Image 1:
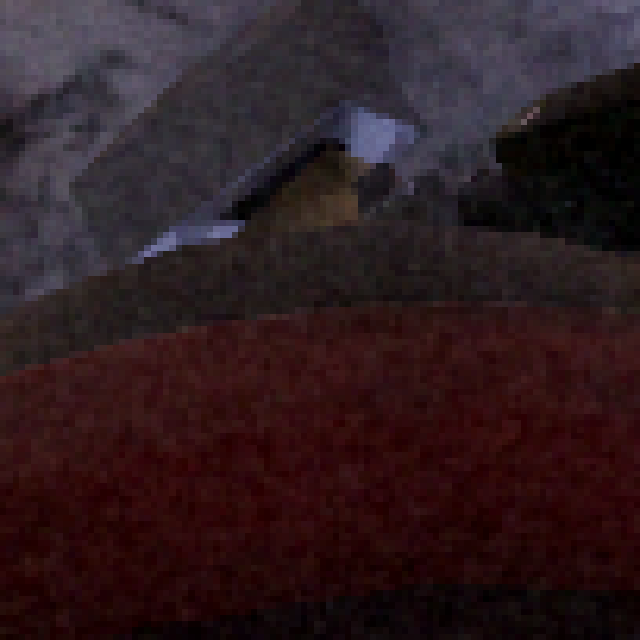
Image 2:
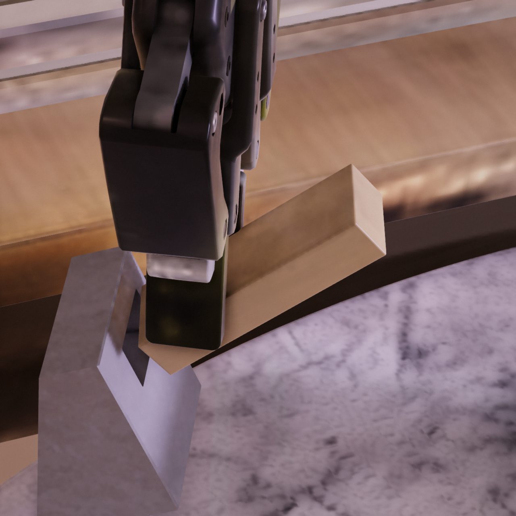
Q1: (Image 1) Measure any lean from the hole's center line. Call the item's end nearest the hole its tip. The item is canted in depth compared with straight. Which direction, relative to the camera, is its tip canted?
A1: Away from the camera

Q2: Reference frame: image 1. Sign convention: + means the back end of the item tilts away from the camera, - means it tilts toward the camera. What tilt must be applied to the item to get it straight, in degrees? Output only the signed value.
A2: +17

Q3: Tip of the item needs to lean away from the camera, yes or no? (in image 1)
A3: No

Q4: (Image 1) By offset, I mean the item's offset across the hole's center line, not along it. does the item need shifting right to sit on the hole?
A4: no

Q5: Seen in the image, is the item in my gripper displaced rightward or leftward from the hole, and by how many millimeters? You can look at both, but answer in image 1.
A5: Rightward, 1.6 mm

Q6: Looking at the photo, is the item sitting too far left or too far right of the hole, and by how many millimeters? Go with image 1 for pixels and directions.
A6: Too far right, 1.6 mm

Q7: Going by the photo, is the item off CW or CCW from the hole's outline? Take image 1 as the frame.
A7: It's off 5° CCW.

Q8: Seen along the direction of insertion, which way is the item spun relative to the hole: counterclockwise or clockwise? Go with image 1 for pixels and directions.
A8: It's spun counterclockwise.

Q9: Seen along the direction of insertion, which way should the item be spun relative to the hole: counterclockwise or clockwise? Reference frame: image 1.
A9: It should be spun clockwise.
